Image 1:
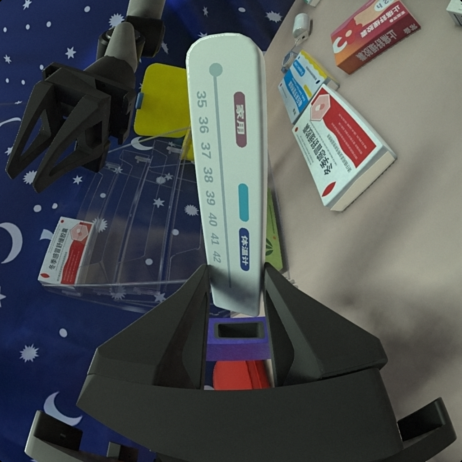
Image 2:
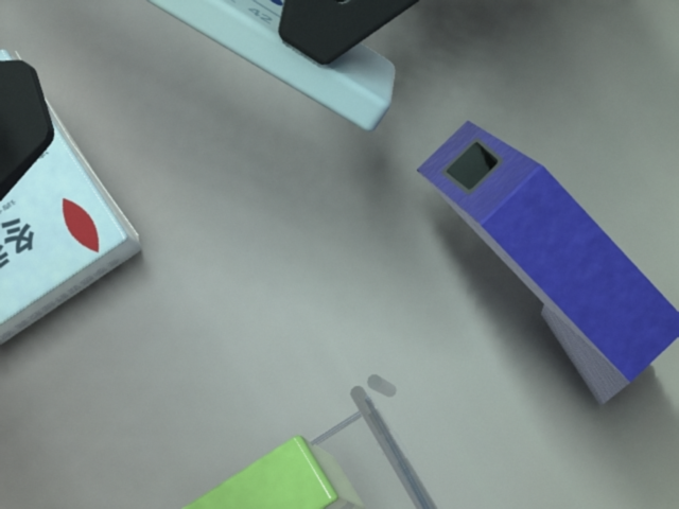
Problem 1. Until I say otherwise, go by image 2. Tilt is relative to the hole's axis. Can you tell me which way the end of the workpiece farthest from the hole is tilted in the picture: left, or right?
Left
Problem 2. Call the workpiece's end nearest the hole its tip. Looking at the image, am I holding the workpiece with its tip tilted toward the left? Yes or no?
No
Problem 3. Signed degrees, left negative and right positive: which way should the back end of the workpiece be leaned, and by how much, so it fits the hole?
+15°
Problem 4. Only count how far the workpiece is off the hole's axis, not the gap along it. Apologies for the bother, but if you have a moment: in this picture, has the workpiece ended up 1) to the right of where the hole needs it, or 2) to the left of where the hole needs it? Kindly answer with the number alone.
2
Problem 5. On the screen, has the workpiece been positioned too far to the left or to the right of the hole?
It has been positioned too far to the left.
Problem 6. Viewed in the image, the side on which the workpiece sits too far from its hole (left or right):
Left
